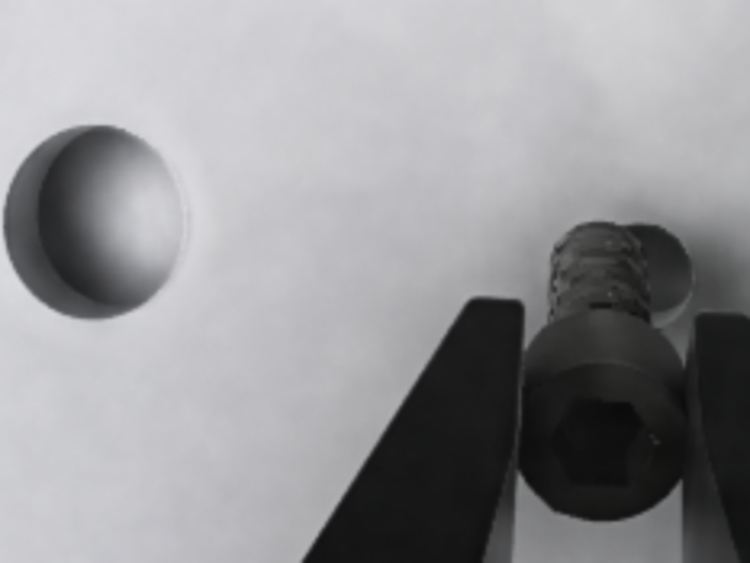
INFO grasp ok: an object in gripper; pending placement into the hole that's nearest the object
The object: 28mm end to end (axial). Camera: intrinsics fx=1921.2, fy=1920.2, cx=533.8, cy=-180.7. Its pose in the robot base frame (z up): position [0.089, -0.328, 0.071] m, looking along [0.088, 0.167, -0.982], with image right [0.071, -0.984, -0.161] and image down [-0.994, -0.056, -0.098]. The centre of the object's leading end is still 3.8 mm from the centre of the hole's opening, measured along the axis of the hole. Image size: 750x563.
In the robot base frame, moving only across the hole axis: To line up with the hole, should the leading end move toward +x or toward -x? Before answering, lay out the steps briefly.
Move to the right ≈ 3.2 mm, along [0.07, -1.00, 0.00]
Move toward the bottom of the picture ≈ 1.6 mm, along [-1.00, -0.07, 0.00]
x: 3.2 × 0.07 + 1.6 × -1.0 = -1.4 mm
Answer: -x

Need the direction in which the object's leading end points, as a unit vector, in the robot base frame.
[0.31, 0.15, -0.94]

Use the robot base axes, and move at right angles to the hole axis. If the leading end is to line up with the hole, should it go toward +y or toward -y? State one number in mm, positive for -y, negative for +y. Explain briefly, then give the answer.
Move to the right ≈ 3.2 mm, along [0.07, -1.00, 0.00]
Move toward the bottom of the picture ≈ 1.6 mm, along [-1.00, -0.07, 0.00]
y: 3.2 × -1.0 + 1.6 × -0.07 = -3.3 mm
Answer: 3.3

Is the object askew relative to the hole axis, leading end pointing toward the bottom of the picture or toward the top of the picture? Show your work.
Leading end at [597, 262]
20 mm back along its center line: [600, 383]
If it were straight, that would be at [563, 296]
The difference has a component of 88.5 px toward the bottom of the picture
At about 13.74 px/mm, that's 88.5 / 13.74 = 6.4 mm
Its rear end leans asin(6.4 / 20) = 19° that way, so its leading end points toward the top of the picture
Answer: Up

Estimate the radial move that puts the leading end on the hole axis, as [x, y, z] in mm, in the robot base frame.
[-1.4, -3.3, 0.0]

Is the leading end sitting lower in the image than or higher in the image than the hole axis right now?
Higher

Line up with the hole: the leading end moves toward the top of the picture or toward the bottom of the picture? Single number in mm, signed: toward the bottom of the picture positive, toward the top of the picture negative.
1.6

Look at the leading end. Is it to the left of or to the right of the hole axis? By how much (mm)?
3.2 mm left

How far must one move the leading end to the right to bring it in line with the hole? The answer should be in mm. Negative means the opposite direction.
3.2
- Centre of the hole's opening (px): [640, 276]
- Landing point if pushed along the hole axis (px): [603, 256]
